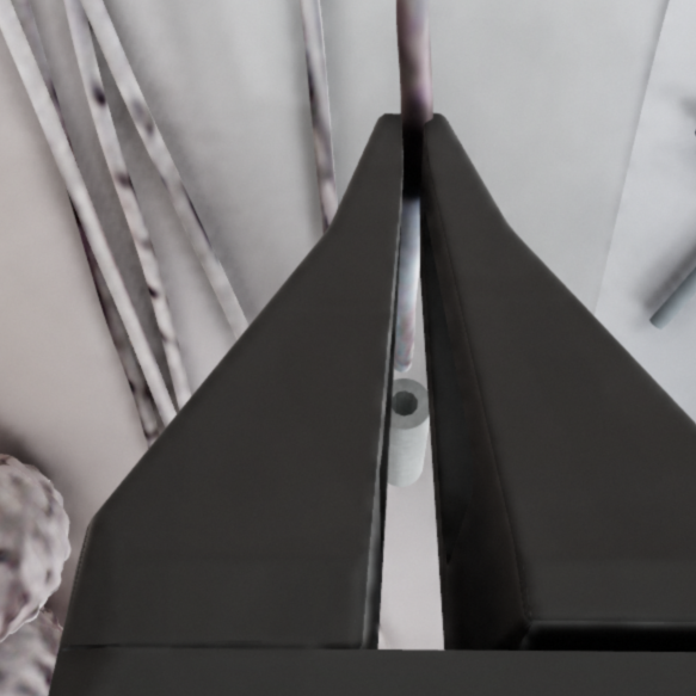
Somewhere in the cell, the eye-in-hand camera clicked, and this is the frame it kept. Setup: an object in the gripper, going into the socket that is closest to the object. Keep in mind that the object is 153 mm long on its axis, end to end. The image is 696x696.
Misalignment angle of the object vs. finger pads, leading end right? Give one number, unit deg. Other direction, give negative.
1

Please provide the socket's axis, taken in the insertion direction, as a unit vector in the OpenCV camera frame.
[0.00, 0.58, 0.81]

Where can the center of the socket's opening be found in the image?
x=404, y=403

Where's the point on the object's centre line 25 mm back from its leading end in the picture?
x=403, y=311

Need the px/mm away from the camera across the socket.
4.0

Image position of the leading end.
x=401, y=363

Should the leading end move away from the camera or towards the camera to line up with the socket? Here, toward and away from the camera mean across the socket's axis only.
Towards

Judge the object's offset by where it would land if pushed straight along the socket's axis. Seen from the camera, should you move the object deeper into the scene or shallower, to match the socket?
Shallower

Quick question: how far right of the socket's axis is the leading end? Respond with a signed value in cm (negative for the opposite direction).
-0.12

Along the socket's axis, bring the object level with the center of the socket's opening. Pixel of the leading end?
x=401, y=367

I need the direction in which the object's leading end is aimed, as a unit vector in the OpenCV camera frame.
[0.01, 0.59, 0.81]
